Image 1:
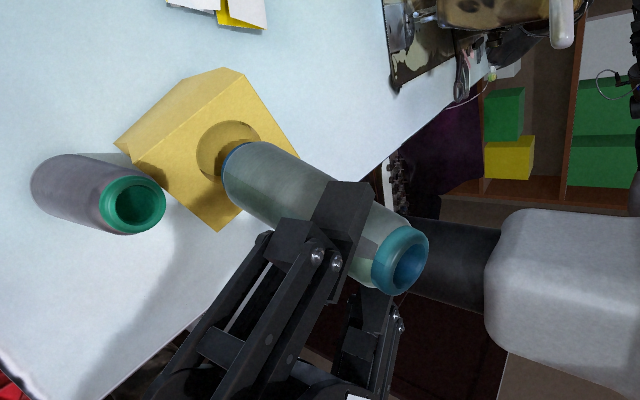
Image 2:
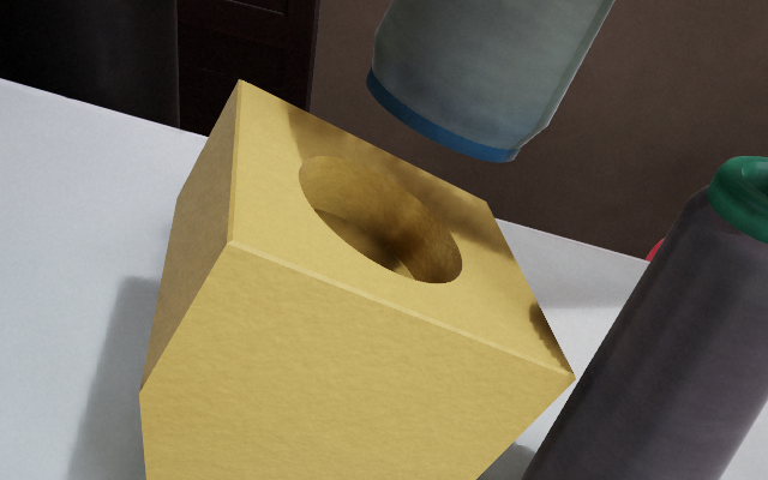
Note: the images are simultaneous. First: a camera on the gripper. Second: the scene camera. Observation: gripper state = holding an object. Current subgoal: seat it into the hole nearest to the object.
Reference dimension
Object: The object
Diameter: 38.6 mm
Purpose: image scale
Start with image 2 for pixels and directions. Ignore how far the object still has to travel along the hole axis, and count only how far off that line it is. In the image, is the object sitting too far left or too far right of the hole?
Left
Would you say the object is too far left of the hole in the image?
Yes
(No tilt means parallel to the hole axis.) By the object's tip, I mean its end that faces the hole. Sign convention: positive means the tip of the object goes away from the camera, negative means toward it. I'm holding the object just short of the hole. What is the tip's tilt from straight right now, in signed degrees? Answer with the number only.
3.2
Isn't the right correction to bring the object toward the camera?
Yes
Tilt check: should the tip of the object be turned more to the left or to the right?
left
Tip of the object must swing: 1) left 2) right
1
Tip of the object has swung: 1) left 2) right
2
